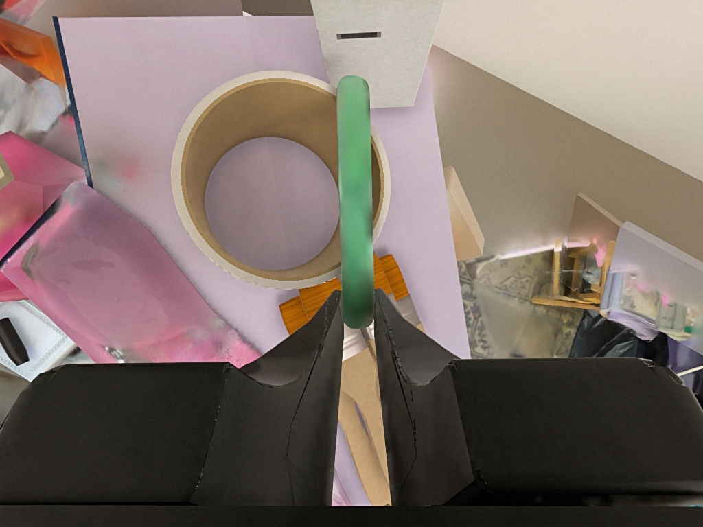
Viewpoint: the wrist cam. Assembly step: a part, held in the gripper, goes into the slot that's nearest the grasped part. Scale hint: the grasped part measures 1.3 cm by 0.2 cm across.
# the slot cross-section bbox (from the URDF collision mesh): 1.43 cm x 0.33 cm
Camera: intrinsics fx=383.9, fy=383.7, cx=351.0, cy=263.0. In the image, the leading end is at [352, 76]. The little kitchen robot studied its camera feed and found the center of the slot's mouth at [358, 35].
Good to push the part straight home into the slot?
Not yet. Turn the part 14° anticlockwise, as seen from its back end. Shift the part 2.8 mm to the right. Then push it straight in.

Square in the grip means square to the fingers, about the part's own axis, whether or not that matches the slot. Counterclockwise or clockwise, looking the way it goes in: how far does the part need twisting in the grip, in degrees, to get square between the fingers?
counterclockwise, 14 degrees

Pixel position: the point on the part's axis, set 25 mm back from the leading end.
[354, 140]

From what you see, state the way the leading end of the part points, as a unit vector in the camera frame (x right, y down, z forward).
[-0.02, -1.00, -0.03]

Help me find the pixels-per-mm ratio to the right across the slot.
2.6

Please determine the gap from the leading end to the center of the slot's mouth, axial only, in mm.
15.9

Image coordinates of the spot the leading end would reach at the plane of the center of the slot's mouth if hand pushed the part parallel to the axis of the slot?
[351, 35]

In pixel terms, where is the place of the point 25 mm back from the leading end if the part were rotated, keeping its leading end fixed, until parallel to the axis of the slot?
[354, 140]
